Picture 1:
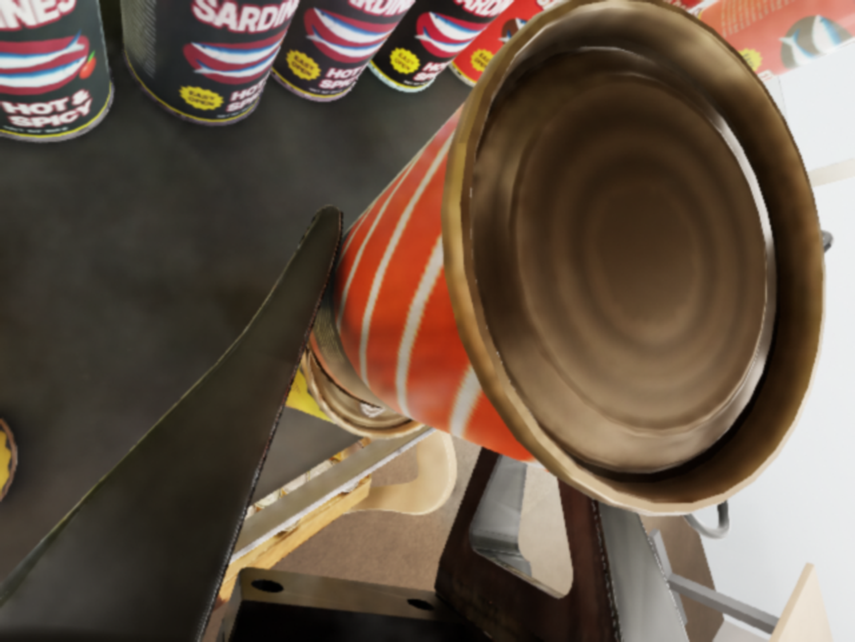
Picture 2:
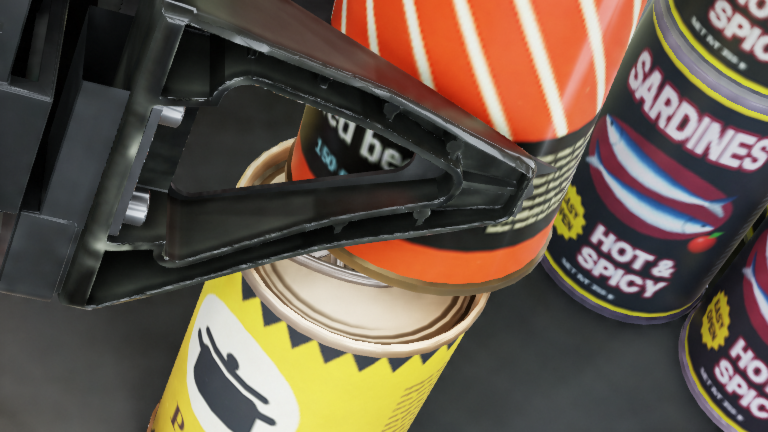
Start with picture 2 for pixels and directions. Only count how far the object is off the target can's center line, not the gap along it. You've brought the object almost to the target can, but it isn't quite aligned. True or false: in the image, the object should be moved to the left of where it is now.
True
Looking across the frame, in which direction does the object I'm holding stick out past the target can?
To the right.
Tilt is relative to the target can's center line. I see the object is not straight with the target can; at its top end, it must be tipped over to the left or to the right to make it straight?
It must be tipped to the right.
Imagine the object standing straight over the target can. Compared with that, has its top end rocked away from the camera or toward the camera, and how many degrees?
Away from the camera, 7 degrees.
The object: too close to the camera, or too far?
Too far
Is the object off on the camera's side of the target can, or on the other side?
the other side
